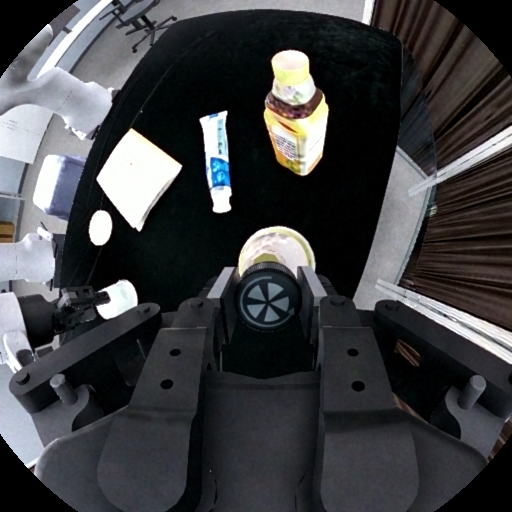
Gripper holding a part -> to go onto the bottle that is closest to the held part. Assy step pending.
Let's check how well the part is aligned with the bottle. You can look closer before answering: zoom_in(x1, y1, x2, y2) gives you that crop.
zoom_in(210, 220, 330, 340)
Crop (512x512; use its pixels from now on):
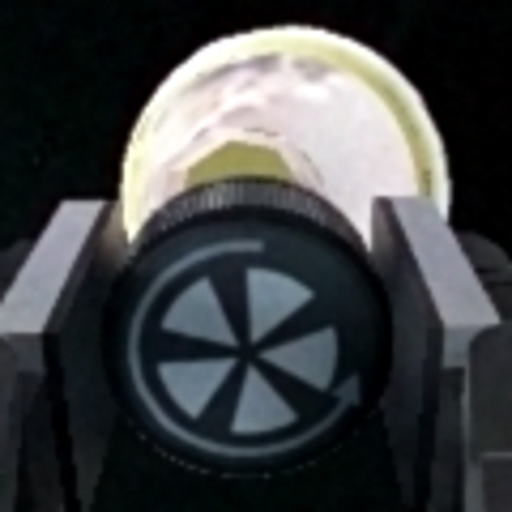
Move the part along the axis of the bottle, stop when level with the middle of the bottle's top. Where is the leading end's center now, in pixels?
(271, 276)
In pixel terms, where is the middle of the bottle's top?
(232, 215)
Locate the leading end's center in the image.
(247, 302)
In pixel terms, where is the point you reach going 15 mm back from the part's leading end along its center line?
(247, 350)
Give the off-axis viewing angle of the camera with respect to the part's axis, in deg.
20 deg
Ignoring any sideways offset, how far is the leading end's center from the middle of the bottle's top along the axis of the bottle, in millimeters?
Hard to tell from nearly end-on: roughly 18 to 32 mm. A look from the side would help.
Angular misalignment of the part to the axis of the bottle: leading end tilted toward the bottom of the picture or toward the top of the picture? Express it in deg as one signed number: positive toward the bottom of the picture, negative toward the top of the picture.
-9
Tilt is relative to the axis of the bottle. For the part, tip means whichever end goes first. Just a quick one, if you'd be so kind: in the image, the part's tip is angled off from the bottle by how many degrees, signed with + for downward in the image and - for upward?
-9°
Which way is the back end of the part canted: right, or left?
It's canted right.
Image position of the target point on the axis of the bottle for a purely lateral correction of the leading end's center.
(201, 230)
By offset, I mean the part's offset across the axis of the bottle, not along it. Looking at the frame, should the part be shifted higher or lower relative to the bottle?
Higher
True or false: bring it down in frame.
False
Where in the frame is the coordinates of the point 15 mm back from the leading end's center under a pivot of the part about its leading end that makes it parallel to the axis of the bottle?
(224, 327)
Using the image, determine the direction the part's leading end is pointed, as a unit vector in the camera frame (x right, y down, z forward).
[0.06, -0.18, 0.98]
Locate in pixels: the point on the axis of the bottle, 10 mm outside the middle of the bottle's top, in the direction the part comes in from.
(218, 222)
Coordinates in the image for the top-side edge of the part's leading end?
(248, 173)
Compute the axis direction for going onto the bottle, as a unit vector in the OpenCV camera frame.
[0.21, -0.02, 0.98]
